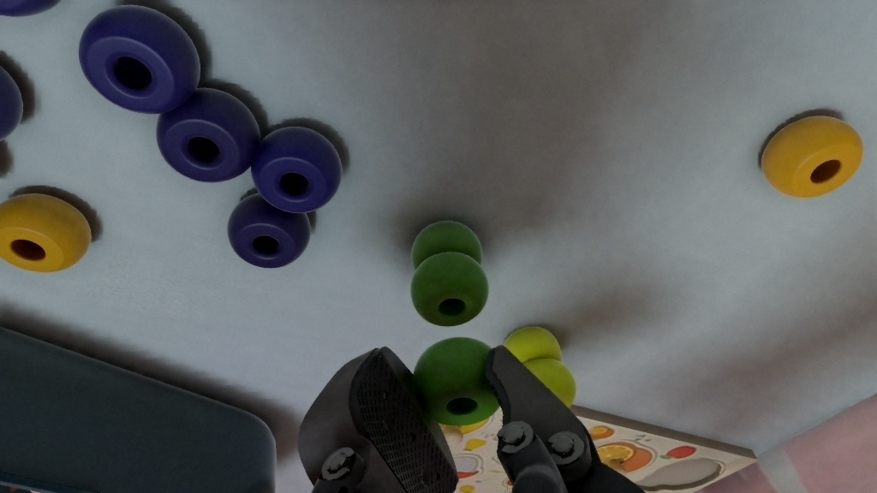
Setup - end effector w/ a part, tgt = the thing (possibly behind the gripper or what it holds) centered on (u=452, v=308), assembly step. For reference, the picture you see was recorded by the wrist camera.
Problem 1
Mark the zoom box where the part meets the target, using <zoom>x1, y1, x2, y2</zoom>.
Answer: <zoom>330, 250, 560, 480</zoom>
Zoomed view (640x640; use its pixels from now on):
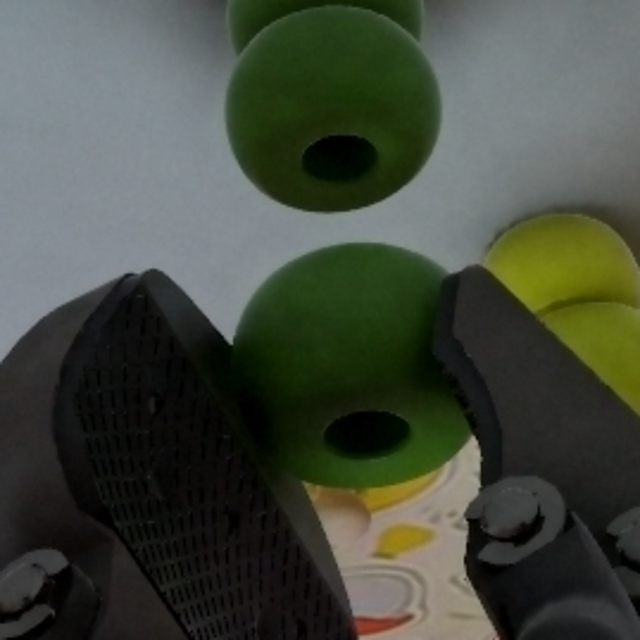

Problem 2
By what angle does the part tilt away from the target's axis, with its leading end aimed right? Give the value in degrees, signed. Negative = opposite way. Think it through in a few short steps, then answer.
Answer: Leading end at (354, 300)
10 mm back along its center line: (360, 370)
If it were straight, that would be at (363, 371)
The difference has a component of 2.1 px left
At about 8.43 px/mm, that's 2.1 / 8.43 = 0.2 mm
Its tail end leans asin(0.2 / 10) = 1° that way, so its leading end points right
Answer: 1

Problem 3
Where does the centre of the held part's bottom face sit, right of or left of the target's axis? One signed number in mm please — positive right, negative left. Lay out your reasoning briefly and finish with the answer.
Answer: Leading end at (354, 300), target at (340, 161)
Gap along the axis ≈ 23.9 mm
Pushed straight on, it lands at (335, 152)
Its miss has a component of 3.8 px left
Scale that way ≈ 7.3 px/mm
Offset = 3.8 / 7.3 = 0.5 mm
Answer: -0.5

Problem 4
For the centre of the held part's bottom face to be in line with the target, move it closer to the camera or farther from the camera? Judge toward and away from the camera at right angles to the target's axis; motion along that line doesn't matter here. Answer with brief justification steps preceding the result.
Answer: Leading end at (354, 300), target at (340, 161)
Gap along the axis ≈ 23.9 mm
Pushed straight on, it lands at (335, 152)
Its miss has a component of 9.6 px closer to the camera
Scale that way ≈ 4.7 px/mm
Offset = 9.6 / 4.7 = 2.0 mm
Answer: farther

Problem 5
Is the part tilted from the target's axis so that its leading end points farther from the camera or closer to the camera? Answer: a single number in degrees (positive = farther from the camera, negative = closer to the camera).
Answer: 2

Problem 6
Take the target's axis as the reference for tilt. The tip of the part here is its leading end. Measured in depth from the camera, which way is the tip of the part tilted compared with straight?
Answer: Away from the camera
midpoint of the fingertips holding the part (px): (363, 330)
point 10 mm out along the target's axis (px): (347, 219)
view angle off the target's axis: 50 deg
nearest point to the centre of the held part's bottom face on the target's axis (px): (359, 309)
